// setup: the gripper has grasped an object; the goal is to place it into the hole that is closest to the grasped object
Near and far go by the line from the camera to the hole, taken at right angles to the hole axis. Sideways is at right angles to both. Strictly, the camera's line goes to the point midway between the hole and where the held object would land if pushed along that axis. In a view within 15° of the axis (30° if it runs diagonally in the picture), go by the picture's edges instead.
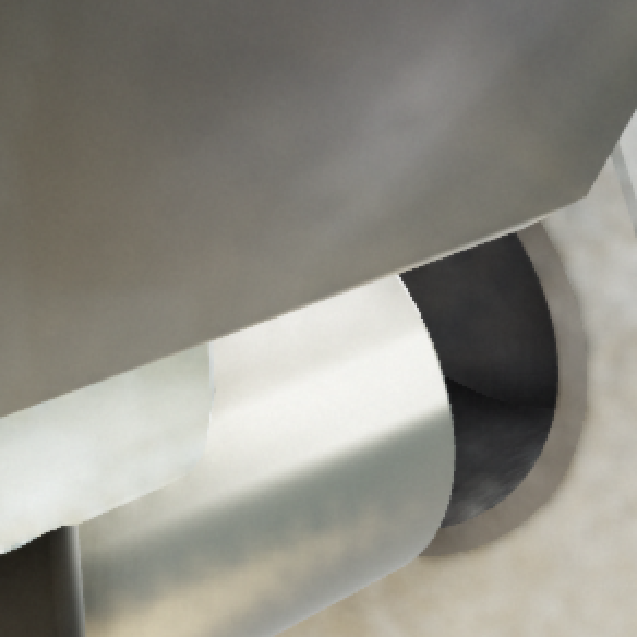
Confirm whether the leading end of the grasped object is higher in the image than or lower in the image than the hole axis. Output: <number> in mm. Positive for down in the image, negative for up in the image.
1.3

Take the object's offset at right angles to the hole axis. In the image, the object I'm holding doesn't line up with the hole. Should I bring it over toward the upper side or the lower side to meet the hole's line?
upper

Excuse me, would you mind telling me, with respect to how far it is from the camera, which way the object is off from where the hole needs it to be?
Too far from the camera

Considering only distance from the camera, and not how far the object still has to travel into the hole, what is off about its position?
It is too far from the camera

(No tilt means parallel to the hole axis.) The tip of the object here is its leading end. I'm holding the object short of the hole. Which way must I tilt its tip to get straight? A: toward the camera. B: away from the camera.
B

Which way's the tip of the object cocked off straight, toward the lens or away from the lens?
Toward

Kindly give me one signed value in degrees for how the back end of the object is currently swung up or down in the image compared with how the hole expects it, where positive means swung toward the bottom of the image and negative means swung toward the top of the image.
-9°

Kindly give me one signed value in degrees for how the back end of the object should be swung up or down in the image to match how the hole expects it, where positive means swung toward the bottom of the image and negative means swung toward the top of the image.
+9°
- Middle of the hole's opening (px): [336, 318]
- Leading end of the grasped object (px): [287, 370]
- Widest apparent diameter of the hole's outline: 508 px
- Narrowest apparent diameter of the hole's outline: 369 px
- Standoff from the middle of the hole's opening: 5.0 mm
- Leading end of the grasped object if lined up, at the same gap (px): [291, 345]
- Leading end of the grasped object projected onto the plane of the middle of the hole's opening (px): [332, 343]
